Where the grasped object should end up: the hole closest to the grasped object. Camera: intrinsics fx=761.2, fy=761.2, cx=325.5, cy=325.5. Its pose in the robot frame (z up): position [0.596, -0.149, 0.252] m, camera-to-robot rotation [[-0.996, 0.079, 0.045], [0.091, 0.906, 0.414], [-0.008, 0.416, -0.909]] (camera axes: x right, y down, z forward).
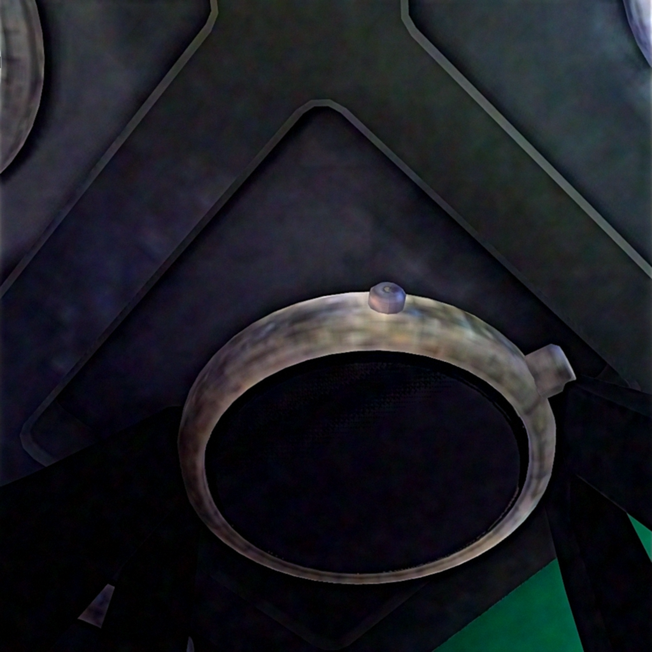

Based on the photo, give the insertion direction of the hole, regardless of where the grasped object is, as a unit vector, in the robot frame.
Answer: [0.00, 0.00, -1.00]

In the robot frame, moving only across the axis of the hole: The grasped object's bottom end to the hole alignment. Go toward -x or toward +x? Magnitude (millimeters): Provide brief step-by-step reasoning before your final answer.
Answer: Move to the right ≈ -4.9 mm, along [-1.00, 0.06, 0.00]
Move further from the camera ≈ 3.9 mm, along [0.06, 1.00, 0.00]
x: -4.9 × -1.0 + 3.9 × 0.06 = 5.1 mm
=> 5.1 mm +x

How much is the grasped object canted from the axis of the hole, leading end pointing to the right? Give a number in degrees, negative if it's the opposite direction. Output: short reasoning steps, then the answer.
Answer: Leading end at (363, 430)
10 mm back along its center line: (368, 491)
If it were straight, that would be at (366, 477)
The difference has a component of 1.0 px to the right
At about 8.64 px/mm, that's 1.0 / 8.64 = 0.1 mm
Its rear end leans asin(0.1 / 10) = 1° that way, so its leading end points to the left
=> -1

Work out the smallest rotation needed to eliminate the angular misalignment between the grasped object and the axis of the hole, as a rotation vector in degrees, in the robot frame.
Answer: [12, 0, 0]

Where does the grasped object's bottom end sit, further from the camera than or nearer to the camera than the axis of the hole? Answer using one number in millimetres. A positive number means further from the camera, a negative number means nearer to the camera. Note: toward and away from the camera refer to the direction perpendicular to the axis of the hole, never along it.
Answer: -3.9

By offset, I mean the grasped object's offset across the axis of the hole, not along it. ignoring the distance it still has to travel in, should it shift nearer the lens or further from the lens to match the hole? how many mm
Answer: further from the lens, 3.9 mm

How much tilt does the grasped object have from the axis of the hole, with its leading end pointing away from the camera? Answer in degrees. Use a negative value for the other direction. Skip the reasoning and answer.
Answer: -12
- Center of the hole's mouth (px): (326, 421)
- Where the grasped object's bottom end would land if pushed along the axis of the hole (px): (361, 396)
